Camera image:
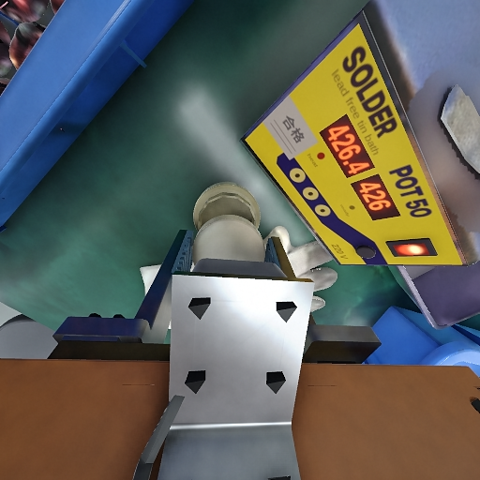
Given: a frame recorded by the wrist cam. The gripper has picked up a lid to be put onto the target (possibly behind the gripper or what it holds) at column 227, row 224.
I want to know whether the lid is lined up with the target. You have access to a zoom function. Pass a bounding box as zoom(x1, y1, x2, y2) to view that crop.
zoom(120, 140, 280, 300)
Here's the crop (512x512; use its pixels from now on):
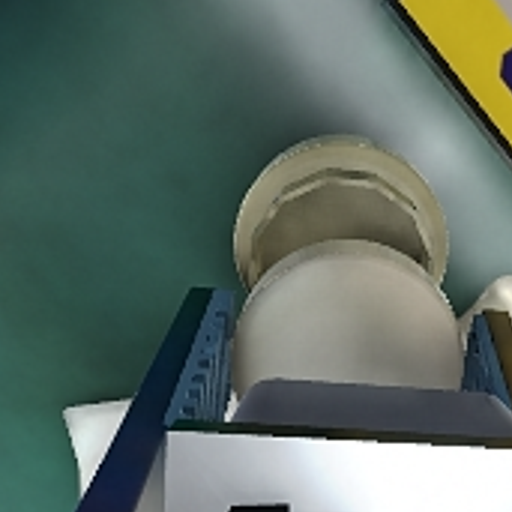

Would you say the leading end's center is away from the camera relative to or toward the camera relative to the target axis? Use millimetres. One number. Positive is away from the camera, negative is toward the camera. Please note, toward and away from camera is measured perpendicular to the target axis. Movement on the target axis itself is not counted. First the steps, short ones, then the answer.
Leading end at (347, 345), target at (342, 271)
Gap along the axis ≈ 8.7 mm
Pushed straight on, it lands at (347, 330)
Its miss has a component of 59.1 px away from the camera
Scale that way ≈ 3.7 px/mm
Offset = 59.1 / 3.7 = 16.0 mm
Answer: 16.0

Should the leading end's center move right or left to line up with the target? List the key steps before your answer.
Leading end at (347, 345), target at (342, 271)
Gap along the axis ≈ 8.7 mm
Pushed straight on, it lands at (347, 330)
Its miss has a component of 5.1 px right
Scale that way ≈ 3.99 px/mm
Offset = 5.1 / 3.99 = 1.3 mm
Answer: left

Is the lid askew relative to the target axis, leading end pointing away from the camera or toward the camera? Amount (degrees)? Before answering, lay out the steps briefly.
Leading end at (347, 345)
10 mm back along its center line: (348, 360)
If it were straight, that would be at (347, 364)
The difference has a component of 3.9 px toward the camera
At about 3.9 px/mm, that's 3.9 / 3.9 = 1.0 mm
Its rear end leans asin(1.0 / 10) = 6° that way, so its leading end points away from the camera
Answer: away, 6 deg
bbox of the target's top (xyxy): [249, 177, 434, 353]
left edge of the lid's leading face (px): (238, 345)
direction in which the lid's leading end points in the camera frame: [-0.07, -0.31, 0.95]
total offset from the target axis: 16.0 mm
